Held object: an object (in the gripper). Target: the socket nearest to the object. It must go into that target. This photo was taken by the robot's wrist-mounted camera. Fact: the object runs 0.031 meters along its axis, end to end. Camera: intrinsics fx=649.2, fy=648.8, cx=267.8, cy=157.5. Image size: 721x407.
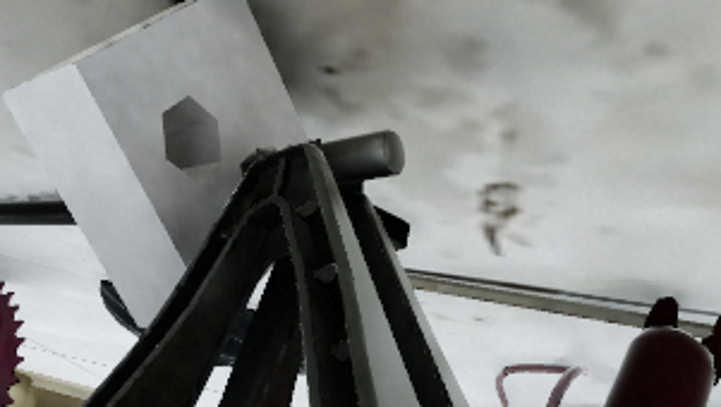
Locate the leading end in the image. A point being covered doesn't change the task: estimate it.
(253, 178)
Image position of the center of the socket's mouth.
(193, 138)
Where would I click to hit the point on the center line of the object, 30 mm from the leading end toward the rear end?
(388, 153)
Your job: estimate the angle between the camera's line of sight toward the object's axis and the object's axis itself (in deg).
54 degrees
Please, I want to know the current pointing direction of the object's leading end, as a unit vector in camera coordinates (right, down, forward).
[-0.80, 0.17, 0.57]
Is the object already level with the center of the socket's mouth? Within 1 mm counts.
No
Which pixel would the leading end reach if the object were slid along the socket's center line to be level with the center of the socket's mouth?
(229, 182)
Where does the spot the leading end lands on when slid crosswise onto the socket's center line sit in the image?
(217, 132)
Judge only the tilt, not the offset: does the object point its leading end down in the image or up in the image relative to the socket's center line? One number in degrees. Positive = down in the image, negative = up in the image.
1
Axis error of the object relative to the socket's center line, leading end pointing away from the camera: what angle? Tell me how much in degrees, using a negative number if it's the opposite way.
-6
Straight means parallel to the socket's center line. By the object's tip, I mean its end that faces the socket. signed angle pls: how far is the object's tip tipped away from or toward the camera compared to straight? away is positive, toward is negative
-6°
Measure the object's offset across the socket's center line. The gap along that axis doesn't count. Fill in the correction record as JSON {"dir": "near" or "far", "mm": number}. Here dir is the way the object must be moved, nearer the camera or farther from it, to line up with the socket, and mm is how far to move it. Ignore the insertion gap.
{"dir": "near", "mm": 7.8}
